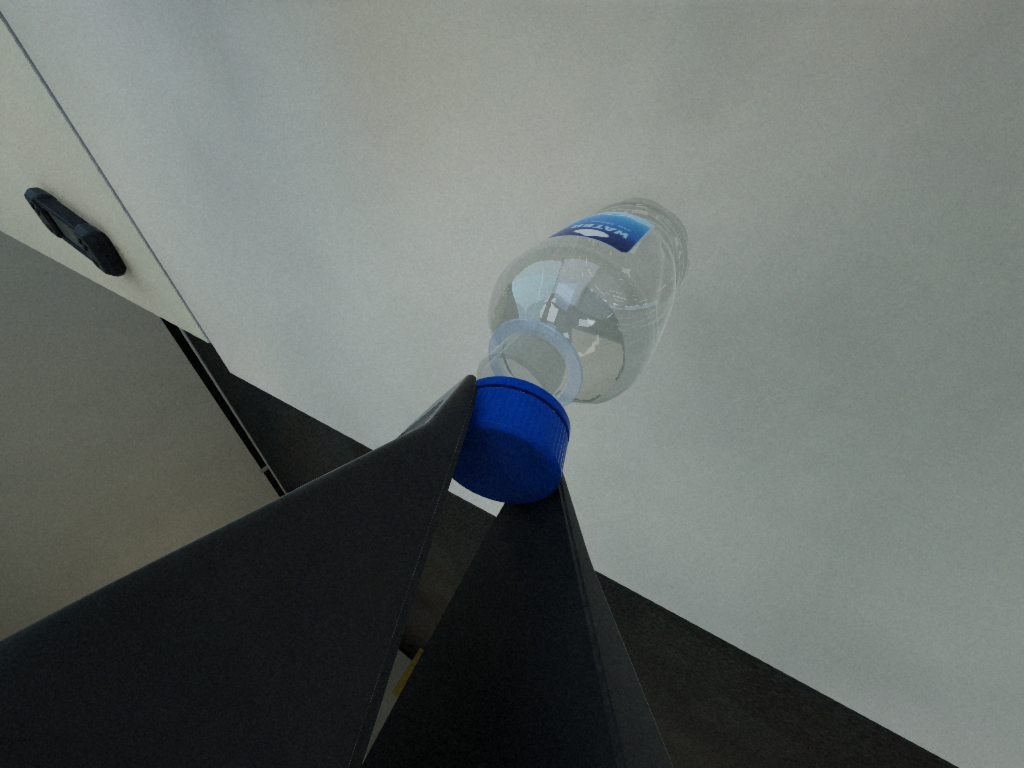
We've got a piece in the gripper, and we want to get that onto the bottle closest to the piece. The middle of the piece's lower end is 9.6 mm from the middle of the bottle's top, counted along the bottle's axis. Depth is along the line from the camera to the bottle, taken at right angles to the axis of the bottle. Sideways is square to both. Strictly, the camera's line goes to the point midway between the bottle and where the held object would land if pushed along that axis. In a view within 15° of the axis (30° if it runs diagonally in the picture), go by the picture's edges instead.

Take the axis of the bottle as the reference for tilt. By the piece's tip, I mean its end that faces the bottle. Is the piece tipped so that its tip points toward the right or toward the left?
Its tip points toward the left.

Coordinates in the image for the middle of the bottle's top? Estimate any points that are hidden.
[511, 390]

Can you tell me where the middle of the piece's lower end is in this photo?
[511, 421]

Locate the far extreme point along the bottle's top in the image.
[495, 410]

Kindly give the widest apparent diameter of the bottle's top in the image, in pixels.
85 px

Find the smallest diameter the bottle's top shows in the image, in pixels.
57 px

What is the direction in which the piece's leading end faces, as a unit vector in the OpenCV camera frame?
[0.25, -0.64, 0.73]

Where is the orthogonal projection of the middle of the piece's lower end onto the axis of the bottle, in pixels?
[493, 410]

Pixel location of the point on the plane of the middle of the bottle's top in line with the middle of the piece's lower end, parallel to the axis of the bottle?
[529, 400]

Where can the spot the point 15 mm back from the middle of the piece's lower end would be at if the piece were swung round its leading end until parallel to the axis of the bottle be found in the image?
[479, 461]
